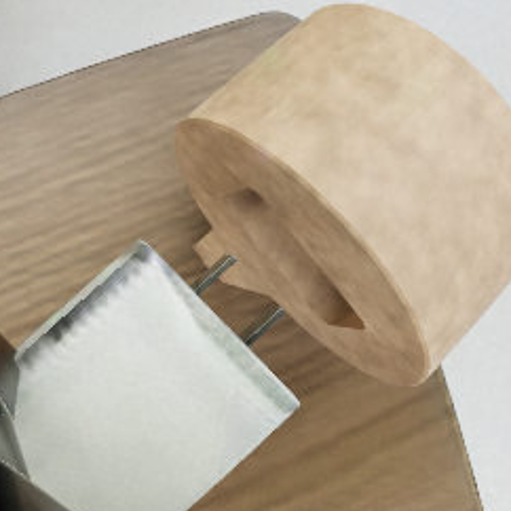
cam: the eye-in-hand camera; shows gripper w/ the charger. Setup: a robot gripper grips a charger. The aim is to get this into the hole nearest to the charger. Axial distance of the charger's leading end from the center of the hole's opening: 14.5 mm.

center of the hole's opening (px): [291, 261]
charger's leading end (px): [256, 282]
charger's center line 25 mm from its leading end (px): [147, 382]
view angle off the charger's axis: 83°
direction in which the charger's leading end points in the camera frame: [0.74, -0.67, 0.07]
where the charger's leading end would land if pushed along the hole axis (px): [314, 226]
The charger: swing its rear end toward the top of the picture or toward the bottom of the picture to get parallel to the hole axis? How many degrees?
0°
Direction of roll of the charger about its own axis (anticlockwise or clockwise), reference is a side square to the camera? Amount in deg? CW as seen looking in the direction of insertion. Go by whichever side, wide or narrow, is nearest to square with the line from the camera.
clockwise, 12°
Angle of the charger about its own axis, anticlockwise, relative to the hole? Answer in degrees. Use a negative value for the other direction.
1
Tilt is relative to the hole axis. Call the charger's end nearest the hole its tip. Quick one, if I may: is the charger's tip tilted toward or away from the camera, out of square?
Toward
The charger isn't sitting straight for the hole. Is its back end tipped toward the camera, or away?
Away
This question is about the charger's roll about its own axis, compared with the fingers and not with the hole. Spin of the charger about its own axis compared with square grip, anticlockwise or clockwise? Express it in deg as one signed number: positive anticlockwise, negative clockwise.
7
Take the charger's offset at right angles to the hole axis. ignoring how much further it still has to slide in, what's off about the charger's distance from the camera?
it's too close
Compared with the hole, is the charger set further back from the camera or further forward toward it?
Further forward
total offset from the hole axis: 25 mm
